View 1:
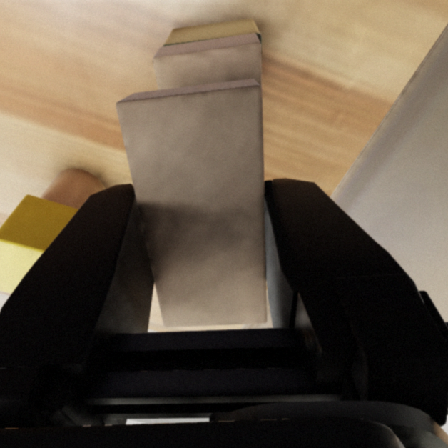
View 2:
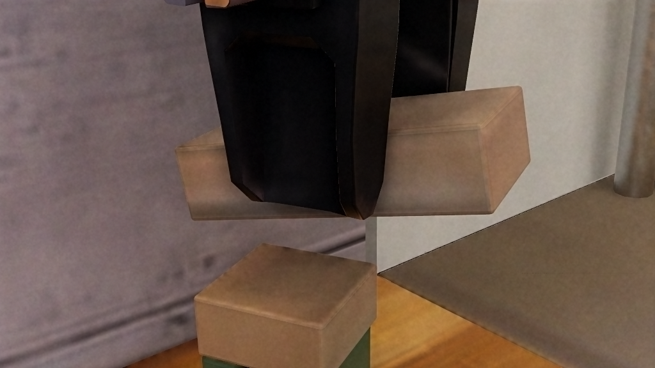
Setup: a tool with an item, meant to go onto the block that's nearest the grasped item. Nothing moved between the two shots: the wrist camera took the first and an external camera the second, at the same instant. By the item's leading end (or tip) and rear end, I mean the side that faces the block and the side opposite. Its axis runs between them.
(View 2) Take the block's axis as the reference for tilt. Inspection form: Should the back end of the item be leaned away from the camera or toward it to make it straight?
The back end should be leaned 5.3° toward the camera.
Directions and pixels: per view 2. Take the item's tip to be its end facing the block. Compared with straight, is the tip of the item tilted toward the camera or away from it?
The tip is tilted 5.3° toward the camera.
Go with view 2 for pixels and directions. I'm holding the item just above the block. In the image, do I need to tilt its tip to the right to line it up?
No
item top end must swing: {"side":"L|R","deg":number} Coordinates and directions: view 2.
{"side":"R","deg":9.3}
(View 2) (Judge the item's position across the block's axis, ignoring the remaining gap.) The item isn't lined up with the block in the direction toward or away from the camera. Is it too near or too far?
Too near
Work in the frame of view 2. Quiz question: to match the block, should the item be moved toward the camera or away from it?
Away from it
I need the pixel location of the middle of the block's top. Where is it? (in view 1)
(211, 106)
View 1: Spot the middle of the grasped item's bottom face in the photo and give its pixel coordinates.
(205, 204)
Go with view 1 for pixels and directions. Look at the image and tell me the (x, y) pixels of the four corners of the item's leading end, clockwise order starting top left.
(131, 92), (255, 77), (261, 289), (170, 293)
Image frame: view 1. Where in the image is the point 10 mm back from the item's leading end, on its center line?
(203, 221)
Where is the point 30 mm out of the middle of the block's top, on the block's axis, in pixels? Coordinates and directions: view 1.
(209, 154)
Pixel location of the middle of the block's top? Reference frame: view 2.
(288, 279)
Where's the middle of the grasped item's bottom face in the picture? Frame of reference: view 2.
(359, 192)
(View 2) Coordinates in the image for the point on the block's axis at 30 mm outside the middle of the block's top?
(283, 145)
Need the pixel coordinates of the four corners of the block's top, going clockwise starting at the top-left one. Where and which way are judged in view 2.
(190, 296), (262, 240), (379, 262), (322, 327)
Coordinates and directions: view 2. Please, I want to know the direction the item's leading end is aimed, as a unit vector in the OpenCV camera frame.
[0.18, 0.95, 0.26]
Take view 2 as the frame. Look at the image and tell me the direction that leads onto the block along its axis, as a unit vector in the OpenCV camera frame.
[0.02, 0.93, 0.35]
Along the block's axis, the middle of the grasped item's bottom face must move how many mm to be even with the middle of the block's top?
23.6 mm
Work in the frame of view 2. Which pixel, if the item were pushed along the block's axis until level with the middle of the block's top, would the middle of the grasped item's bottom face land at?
(359, 302)
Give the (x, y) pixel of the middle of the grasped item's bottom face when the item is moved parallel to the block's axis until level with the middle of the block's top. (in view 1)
(207, 162)
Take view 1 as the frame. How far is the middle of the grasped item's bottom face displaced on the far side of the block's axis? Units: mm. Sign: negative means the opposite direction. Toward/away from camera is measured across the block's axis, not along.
18.0
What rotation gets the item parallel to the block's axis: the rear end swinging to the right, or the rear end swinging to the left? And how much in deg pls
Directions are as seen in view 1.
1.1° right
